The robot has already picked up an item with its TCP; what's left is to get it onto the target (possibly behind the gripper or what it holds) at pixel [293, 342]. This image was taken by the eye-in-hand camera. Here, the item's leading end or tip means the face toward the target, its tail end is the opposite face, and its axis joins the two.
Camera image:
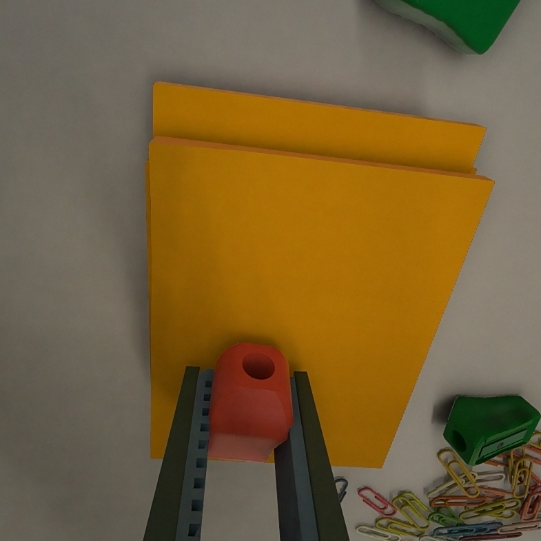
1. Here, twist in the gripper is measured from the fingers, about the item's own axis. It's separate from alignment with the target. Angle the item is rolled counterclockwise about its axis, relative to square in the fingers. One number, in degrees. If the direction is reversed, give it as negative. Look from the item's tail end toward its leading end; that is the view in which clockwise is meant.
-6.2
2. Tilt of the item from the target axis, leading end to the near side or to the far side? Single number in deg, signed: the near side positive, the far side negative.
4.4
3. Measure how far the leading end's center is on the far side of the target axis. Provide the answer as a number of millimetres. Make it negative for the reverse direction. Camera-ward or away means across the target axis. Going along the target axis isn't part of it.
12.1
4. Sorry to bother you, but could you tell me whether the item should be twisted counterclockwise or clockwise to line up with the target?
Counterclockwise
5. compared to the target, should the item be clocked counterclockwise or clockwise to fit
counterclockwise
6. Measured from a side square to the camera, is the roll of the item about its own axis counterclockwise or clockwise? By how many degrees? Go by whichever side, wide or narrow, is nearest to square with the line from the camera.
Clockwise, 10.4°
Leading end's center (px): (244, 388)
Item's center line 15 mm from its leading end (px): (243, 441)
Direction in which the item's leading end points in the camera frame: [-0.03, -0.50, 0.86]
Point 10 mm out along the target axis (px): (297, 370)
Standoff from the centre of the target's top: 3.6 mm
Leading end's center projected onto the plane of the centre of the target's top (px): (245, 378)
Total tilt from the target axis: 4.4°
